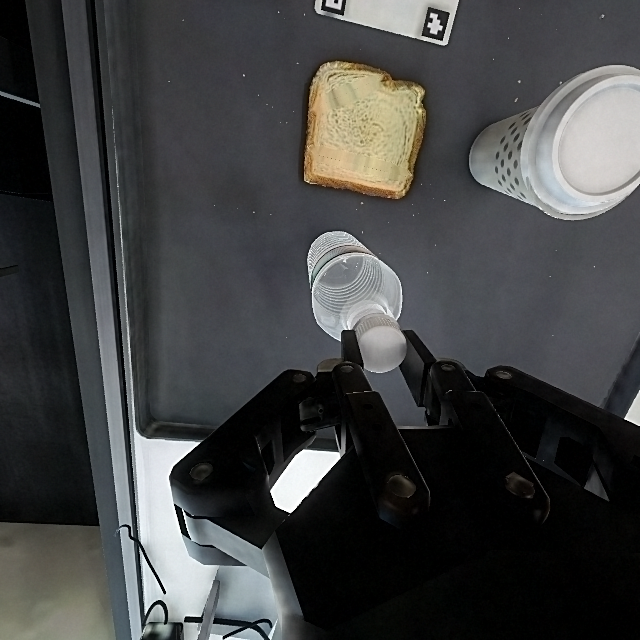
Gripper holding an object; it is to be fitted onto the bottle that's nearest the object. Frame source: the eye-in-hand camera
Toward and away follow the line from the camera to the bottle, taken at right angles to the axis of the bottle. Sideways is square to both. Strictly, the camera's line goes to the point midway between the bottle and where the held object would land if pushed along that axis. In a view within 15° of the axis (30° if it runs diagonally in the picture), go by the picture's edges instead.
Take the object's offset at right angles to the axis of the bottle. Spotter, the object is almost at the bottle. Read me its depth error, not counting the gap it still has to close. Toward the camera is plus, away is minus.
-4.6 mm
